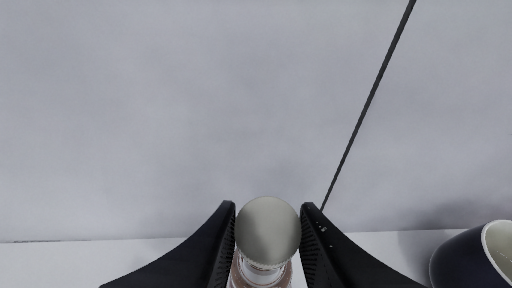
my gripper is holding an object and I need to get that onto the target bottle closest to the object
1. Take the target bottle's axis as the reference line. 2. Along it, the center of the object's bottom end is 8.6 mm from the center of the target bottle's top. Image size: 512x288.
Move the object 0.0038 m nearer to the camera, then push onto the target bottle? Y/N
No. Tilt the object's top 12° further from the camera, pivoting on its bottom. Then make that move, and push it straight on.
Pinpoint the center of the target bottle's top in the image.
(263, 249)
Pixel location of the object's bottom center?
(266, 235)
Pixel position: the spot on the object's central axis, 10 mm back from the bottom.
(267, 230)
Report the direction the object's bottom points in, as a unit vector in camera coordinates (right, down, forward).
[0.00, 0.55, 0.84]
